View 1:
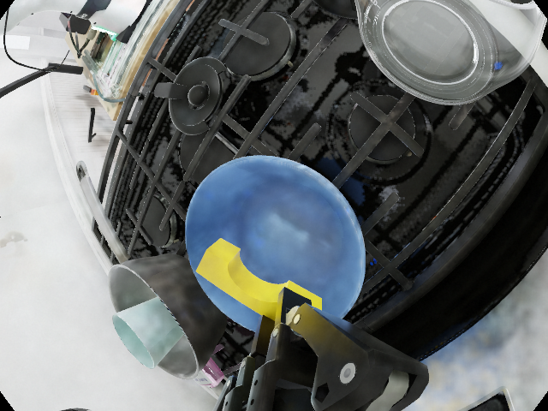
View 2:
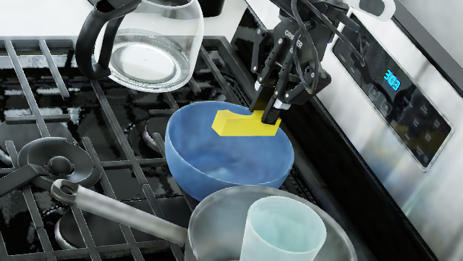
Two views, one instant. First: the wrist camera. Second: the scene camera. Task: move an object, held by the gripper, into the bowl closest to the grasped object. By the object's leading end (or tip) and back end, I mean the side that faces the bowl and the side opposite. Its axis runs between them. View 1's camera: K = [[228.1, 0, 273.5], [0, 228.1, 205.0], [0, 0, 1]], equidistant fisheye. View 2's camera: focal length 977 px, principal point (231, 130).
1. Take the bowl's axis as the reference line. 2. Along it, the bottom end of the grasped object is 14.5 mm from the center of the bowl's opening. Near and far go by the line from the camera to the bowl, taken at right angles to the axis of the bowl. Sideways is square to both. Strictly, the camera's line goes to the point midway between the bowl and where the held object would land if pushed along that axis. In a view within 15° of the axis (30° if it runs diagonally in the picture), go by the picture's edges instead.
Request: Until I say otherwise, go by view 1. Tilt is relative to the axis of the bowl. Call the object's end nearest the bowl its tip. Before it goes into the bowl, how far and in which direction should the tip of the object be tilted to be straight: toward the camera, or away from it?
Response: 8° toward the camera

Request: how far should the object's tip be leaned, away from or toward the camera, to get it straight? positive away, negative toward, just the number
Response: -8°

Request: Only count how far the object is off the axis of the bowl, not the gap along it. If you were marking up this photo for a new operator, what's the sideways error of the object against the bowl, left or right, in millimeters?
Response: Right, 13 mm

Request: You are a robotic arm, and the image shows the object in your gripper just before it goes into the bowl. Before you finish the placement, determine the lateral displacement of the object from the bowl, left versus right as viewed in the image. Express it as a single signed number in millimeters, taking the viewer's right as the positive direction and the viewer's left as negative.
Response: +13 mm

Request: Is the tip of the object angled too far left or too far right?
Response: Too far left
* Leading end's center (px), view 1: (264, 279)
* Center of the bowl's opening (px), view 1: (259, 260)
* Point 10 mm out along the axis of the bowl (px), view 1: (253, 265)
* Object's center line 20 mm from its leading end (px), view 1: (257, 293)
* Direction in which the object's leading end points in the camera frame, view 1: [0.20, -0.19, 0.96]
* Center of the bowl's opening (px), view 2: (231, 141)
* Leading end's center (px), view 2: (242, 131)
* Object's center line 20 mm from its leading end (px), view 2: (248, 117)
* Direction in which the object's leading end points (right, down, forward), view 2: [-0.33, 0.85, 0.41]
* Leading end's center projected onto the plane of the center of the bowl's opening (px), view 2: (240, 140)
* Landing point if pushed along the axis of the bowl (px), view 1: (272, 271)

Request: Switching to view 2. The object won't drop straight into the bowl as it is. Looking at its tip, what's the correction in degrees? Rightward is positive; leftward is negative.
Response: +3°
